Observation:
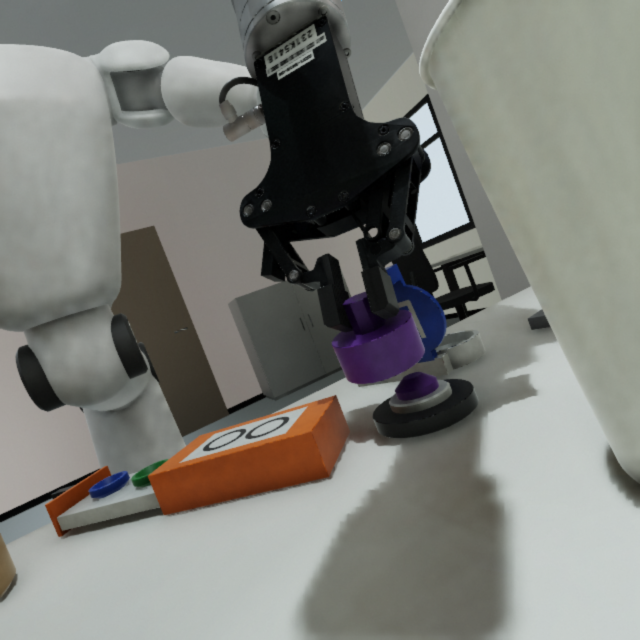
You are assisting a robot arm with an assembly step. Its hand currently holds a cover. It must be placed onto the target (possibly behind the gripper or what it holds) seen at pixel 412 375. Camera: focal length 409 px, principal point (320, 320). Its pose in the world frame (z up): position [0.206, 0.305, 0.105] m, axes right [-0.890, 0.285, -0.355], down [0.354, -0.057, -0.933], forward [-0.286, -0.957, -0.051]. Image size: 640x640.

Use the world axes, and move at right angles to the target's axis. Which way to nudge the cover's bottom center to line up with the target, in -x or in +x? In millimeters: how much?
10.0 mm -x
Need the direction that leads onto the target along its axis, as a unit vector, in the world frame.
[0.00, 0.00, -1.00]
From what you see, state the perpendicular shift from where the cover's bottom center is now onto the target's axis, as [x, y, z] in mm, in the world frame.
[-10.0, 1.4, 0.0]
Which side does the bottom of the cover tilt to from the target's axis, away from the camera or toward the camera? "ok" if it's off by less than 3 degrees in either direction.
away
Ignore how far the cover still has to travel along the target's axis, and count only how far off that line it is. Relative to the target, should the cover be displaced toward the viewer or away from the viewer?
Away from the viewer
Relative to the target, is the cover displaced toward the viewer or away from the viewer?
Toward the viewer
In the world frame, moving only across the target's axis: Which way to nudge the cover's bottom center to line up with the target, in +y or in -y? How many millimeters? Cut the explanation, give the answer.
1.4 mm +y
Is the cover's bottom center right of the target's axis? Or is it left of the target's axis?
left
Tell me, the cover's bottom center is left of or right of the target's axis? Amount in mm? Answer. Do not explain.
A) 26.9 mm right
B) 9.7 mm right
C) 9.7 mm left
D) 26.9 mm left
C
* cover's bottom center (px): (384, 362)
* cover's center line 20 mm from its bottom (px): (368, 323)
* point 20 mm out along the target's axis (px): (397, 335)
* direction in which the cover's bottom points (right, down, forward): [0.39, 0.90, 0.21]
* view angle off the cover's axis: 69 degrees
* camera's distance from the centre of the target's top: 19.6 cm
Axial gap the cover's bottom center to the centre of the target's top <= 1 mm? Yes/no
no
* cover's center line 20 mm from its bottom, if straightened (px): (369, 321)
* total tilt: 9 degrees
